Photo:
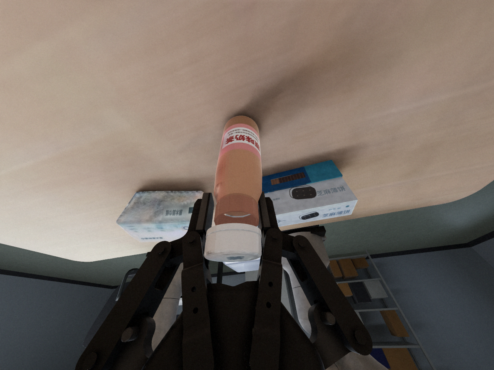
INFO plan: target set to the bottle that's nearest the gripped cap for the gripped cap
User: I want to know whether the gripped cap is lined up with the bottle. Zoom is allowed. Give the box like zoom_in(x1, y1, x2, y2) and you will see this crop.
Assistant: zoom_in(180, 190, 280, 290)
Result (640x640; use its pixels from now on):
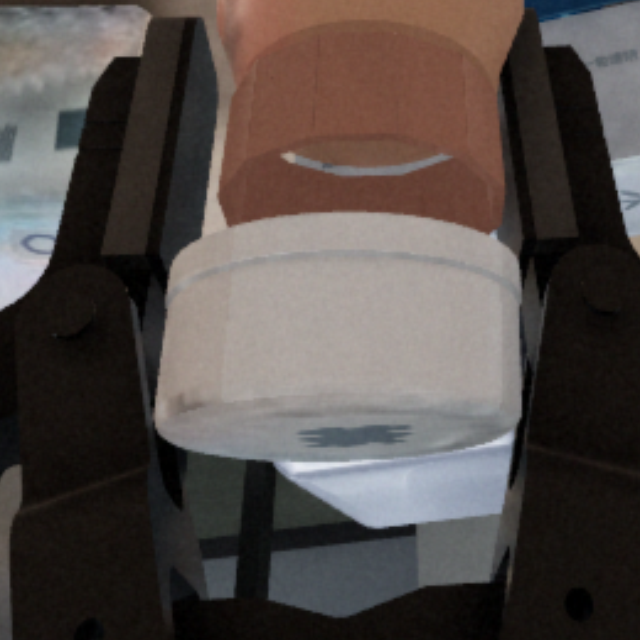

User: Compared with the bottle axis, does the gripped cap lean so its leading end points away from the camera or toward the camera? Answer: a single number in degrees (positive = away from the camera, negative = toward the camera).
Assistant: -7.1
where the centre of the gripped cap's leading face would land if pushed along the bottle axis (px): (348, 223)
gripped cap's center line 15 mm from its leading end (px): (344, 413)
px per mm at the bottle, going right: 8.2

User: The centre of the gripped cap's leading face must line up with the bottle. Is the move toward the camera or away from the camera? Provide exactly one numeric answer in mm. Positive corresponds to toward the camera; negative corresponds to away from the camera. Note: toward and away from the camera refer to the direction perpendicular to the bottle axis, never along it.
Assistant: 2.6

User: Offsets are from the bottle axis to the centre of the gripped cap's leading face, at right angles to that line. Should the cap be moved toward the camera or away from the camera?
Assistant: toward the camera
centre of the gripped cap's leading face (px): (347, 274)
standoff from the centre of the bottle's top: 6.6 mm
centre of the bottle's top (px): (363, 213)
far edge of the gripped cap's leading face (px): (347, 321)
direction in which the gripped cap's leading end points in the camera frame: [-0.03, -0.81, 0.58]
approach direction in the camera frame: [-0.04, -0.73, 0.68]
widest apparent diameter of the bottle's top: 288 px
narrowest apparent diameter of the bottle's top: 140 px
